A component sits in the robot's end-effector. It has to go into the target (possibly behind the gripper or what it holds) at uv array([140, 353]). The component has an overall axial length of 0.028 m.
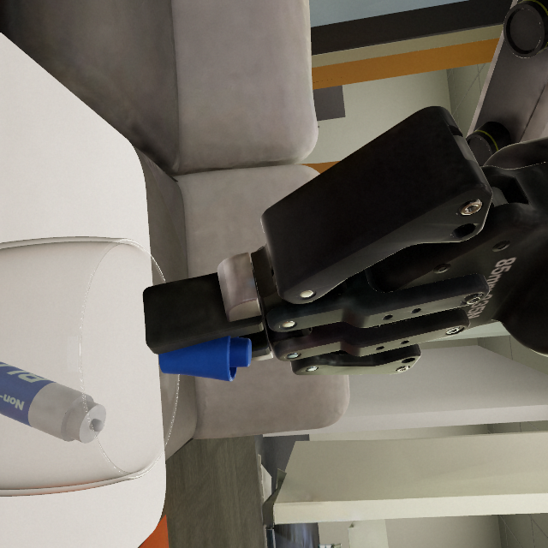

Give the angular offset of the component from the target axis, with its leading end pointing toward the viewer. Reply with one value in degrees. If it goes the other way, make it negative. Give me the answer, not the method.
3

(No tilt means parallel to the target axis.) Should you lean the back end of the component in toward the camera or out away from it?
toward

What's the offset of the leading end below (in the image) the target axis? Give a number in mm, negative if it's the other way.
-0.5

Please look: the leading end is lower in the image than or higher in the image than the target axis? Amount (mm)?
higher, 0.5 mm

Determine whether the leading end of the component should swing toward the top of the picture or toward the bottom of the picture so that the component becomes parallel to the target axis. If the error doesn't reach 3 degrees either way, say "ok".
down

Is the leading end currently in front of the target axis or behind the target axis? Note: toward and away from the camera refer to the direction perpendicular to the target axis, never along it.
in front

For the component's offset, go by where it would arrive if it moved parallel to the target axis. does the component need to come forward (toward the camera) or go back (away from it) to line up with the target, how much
back, 5.2 mm

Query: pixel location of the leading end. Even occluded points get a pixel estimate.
(166, 349)

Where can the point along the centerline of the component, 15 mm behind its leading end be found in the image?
(210, 351)

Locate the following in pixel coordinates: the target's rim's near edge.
(82, 358)

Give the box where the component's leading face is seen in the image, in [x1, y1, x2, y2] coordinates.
[158, 326, 173, 373]

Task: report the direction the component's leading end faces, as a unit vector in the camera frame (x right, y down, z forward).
[-0.99, -0.02, 0.10]

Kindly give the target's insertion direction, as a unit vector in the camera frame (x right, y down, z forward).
[-0.99, 0.10, 0.14]

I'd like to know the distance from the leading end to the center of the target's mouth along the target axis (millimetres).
11.3 mm

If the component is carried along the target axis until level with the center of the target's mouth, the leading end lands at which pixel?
(134, 352)

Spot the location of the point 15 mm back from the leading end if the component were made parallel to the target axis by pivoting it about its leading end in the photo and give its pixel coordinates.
(209, 346)
